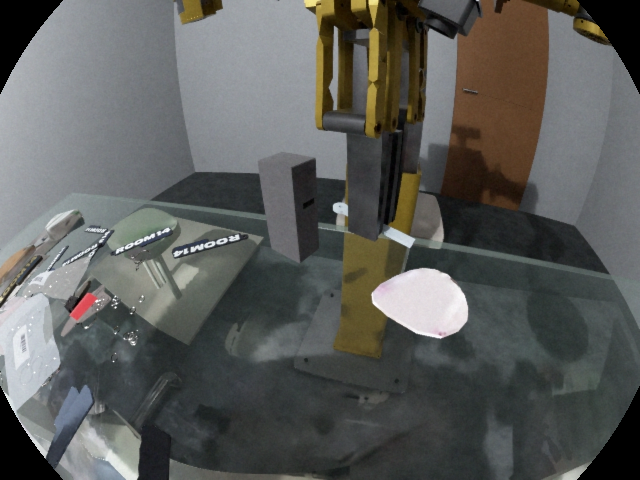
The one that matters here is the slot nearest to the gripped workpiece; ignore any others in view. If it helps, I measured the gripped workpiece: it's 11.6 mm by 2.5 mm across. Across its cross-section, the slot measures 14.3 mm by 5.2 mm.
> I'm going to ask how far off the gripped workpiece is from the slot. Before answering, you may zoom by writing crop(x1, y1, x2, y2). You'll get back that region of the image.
crop(280, 140, 380, 240)
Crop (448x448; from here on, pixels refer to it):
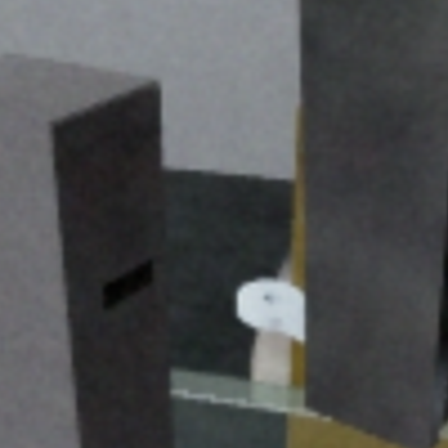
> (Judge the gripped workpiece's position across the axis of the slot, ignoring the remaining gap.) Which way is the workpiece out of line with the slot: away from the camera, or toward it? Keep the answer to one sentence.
It is out of line toward the camera.
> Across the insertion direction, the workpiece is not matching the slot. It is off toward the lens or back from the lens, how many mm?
Toward the lens, 3.4 mm.
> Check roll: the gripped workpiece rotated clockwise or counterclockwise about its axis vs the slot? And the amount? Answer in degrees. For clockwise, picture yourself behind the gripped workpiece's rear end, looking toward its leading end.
Unclear from this view: probably between 22° clockwise and 7° counterclockwise. A closer look or another angle would help.
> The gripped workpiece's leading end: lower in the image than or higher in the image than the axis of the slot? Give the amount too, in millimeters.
5.3 mm higher
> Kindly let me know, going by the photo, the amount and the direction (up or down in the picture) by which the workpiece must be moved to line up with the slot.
Down, 5.3 mm
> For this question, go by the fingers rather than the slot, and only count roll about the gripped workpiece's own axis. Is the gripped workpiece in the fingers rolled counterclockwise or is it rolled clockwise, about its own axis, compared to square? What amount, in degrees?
Hard to tell from this view: probably between 8° clockwise and 21° counterclockwise. I'd look again from closer, or from another side.
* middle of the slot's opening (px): (128, 284)
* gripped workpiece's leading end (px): (243, 291)
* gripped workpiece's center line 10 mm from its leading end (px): (291, 314)
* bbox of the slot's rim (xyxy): [102, 258, 153, 311]
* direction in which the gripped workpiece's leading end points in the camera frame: [-0.79, -0.45, 0.43]
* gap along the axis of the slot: 26.2 mm
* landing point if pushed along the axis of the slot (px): (127, 253)
